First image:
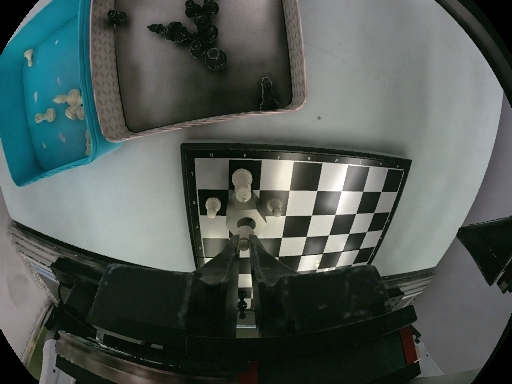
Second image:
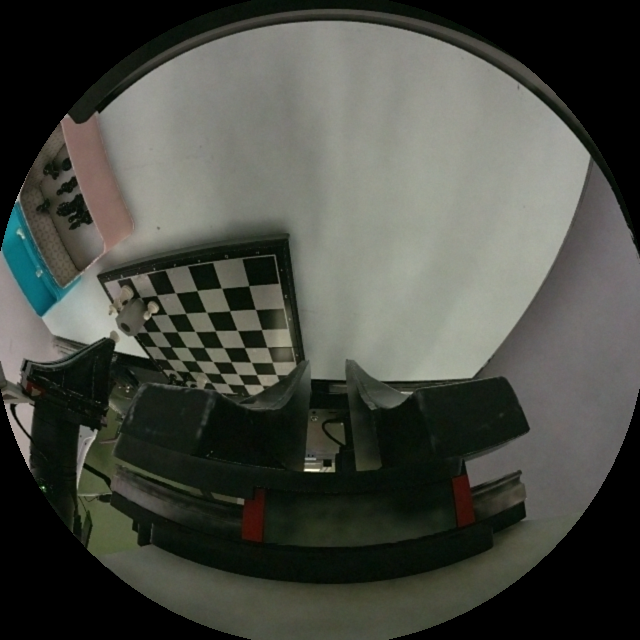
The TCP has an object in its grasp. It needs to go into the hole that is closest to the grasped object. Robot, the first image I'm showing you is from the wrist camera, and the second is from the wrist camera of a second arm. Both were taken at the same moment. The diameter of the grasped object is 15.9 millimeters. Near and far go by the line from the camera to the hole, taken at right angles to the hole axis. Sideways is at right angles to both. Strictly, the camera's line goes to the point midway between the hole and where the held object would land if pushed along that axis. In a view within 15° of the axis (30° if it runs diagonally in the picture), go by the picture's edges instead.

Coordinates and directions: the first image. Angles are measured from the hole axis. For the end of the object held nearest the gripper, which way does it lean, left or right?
left
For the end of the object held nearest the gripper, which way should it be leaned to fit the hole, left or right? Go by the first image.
right
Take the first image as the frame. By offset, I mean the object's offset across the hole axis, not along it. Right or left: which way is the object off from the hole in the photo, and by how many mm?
Left, 2 mm
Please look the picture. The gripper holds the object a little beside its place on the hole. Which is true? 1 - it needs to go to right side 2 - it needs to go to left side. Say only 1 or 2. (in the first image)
1
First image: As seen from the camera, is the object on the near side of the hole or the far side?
near
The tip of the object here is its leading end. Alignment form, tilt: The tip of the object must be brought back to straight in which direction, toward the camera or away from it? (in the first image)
The tip must be brought back 16.5° toward the camera.
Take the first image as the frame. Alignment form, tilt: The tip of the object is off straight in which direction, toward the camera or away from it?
The tip is off straight by 16.5° away from the camera.
